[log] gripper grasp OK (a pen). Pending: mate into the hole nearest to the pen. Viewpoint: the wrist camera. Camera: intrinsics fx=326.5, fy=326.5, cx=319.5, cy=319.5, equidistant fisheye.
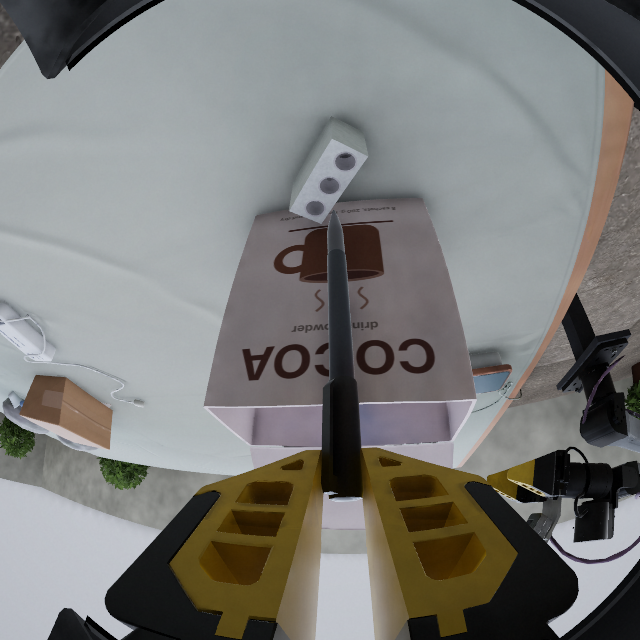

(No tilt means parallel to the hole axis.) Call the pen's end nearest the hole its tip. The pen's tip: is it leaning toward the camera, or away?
away
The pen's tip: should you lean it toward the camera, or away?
toward
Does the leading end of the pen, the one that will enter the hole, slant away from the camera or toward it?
away
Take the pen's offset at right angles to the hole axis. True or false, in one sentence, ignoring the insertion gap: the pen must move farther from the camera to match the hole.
False, it must not move farther from the camera.
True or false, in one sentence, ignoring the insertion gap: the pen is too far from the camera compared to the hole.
True, it is too far from the camera.
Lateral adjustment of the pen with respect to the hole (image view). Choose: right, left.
Left
